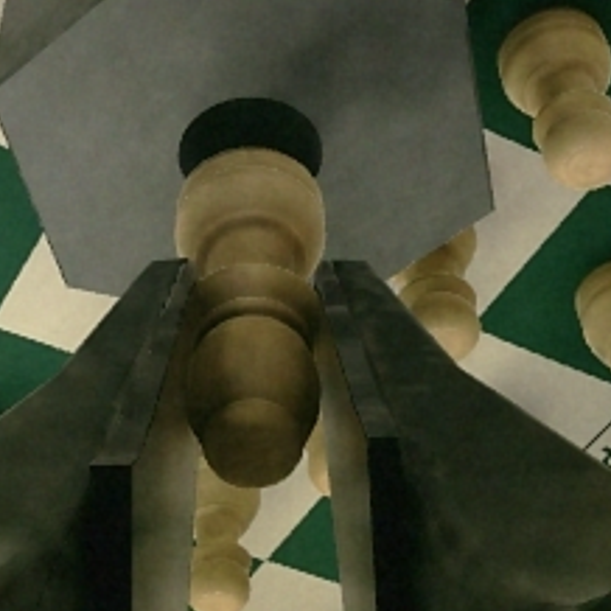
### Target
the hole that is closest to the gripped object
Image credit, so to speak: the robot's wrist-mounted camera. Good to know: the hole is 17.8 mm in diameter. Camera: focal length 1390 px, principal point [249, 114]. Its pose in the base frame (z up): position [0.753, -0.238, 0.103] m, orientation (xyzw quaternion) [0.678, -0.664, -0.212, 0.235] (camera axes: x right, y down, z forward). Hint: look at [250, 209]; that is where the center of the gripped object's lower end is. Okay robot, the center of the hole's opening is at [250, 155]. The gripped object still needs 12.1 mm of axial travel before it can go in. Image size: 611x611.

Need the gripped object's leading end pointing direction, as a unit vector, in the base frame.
[-0.17, -0.02, -0.99]
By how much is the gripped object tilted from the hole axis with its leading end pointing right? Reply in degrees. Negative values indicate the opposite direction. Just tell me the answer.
+0.6
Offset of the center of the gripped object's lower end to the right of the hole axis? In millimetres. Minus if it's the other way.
0
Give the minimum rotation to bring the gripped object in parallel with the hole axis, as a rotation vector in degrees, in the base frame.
[1, -10, 0]
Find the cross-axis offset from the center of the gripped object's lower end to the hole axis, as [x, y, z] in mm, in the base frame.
[-1.6, -0.4, 0.0]
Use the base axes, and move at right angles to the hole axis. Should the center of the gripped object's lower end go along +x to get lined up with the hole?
no
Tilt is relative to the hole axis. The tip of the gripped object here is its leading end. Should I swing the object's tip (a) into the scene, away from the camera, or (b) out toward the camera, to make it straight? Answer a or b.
b
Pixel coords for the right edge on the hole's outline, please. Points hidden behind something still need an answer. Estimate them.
[322, 152]
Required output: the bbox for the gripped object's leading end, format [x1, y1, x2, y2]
[176, 145, 323, 270]
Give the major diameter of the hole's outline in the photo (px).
145 px
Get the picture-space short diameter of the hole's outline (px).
113 px
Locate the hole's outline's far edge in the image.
[252, 210]
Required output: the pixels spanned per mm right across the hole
8.1
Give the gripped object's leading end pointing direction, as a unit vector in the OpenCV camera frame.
[-0.01, -0.46, 0.89]
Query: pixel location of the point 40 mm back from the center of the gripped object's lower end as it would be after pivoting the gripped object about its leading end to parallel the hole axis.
[260, 492]
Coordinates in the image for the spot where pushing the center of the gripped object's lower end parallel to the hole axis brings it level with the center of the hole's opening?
[247, 145]
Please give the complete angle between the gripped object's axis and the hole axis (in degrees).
9.6°
